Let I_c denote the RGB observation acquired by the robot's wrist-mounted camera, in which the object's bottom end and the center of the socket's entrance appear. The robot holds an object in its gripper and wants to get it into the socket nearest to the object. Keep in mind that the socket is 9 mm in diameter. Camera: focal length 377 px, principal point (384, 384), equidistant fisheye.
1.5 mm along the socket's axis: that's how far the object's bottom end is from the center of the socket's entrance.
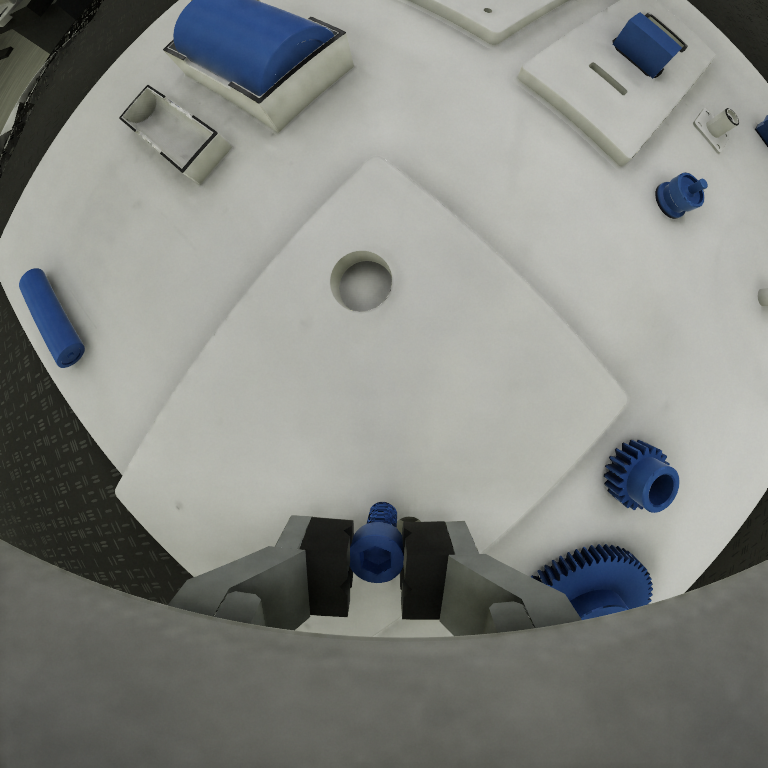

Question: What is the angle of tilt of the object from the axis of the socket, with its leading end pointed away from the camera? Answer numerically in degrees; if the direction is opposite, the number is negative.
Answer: 4
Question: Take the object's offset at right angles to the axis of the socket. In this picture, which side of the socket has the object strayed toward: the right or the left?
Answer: It has strayed toward the left.
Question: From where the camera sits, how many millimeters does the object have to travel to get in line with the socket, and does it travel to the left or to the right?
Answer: 7.9 mm, to the right
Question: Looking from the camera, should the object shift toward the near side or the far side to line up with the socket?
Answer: Far side
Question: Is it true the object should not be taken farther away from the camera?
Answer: No
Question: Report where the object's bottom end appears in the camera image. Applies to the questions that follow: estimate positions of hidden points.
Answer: (383, 514)
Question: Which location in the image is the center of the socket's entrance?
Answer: (409, 530)
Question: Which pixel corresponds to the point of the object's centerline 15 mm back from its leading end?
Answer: (379, 535)
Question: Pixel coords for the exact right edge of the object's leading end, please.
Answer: (397, 515)
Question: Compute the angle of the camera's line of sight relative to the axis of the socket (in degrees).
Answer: 29
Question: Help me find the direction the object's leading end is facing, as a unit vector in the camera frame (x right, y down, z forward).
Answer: [0.06, -0.04, 1.00]
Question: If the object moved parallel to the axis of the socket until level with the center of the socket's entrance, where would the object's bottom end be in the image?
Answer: (383, 511)
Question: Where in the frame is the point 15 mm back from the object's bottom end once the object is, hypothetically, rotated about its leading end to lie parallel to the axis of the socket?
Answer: (379, 539)
